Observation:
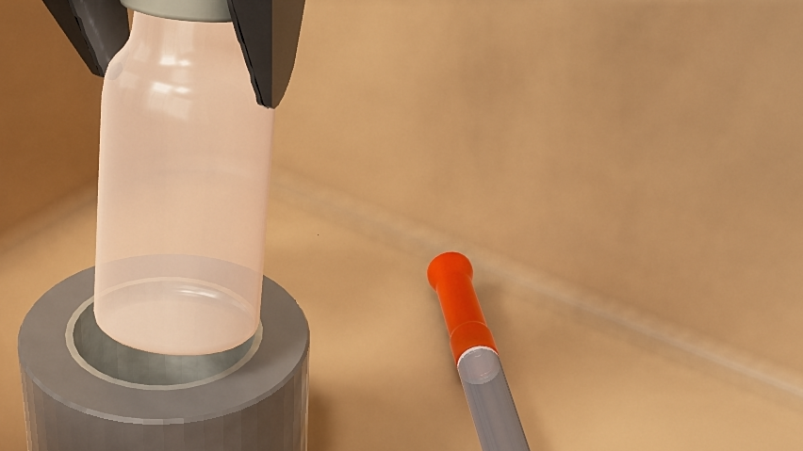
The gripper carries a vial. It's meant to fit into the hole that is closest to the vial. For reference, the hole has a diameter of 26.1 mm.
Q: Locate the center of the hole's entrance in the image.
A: (164, 330)
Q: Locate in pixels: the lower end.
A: (176, 326)
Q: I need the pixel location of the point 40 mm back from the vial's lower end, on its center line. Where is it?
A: (192, 45)
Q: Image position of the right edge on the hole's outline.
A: (255, 327)
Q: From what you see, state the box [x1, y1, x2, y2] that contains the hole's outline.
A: [73, 281, 254, 385]
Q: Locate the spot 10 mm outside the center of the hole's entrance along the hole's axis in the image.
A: (162, 272)
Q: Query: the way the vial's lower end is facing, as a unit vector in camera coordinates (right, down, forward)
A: [-0.08, 0.92, 0.39]
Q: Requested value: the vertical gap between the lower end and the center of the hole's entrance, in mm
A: 4.0 mm
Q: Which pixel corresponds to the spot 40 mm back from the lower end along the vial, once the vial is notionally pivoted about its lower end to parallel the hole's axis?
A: (168, 68)
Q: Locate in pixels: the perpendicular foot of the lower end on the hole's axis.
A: (163, 307)
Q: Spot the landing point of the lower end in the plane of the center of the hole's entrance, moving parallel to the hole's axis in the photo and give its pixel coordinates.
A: (177, 349)
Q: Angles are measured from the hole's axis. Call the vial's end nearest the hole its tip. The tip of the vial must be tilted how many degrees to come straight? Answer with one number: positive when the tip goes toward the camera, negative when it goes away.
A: -12°
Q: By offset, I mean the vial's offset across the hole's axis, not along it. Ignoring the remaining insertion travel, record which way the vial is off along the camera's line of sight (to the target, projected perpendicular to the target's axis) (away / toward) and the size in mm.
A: Toward, 4.8 mm
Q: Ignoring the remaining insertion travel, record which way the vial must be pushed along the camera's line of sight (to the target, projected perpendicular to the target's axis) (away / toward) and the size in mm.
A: Away, 4.8 mm
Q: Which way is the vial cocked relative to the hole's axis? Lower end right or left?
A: Left
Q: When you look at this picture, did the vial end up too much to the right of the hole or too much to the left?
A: right
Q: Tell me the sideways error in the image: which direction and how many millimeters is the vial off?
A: Right, 1.7 mm
